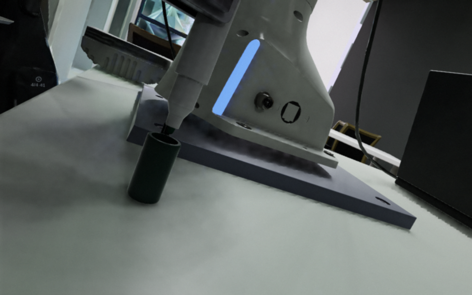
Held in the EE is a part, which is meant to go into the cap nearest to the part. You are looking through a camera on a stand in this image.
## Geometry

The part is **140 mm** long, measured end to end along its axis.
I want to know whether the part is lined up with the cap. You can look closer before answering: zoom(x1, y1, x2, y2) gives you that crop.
zoom(110, 70, 210, 170)
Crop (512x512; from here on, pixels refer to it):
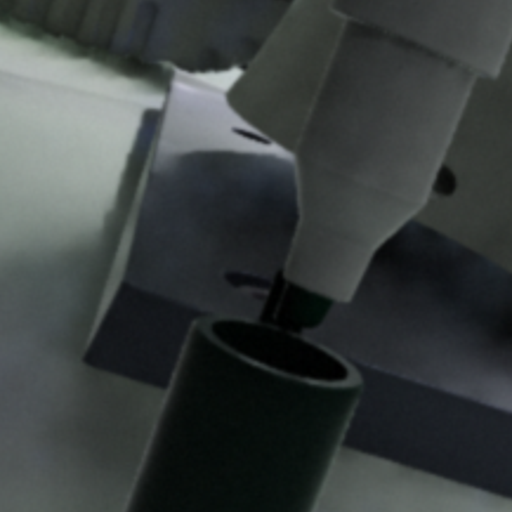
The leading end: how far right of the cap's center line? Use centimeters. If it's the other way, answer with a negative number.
0.11
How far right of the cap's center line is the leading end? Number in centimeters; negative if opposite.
0.11
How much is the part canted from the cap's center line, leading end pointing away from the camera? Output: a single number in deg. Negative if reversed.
-4
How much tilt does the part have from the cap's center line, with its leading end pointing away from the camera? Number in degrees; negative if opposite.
-4
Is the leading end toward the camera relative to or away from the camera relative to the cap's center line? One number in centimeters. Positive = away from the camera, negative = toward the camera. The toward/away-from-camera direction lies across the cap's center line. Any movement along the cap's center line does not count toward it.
0.40
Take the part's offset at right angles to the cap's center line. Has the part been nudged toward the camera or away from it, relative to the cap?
Away from it
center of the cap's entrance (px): (280, 351)
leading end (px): (301, 325)
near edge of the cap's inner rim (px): (273, 368)
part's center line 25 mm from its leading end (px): (394, 92)
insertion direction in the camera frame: [-0.39, 0.90, 0.19]
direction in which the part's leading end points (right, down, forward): [-0.39, 0.91, 0.12]
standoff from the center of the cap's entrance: 0.22 cm
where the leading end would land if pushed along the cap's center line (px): (294, 345)
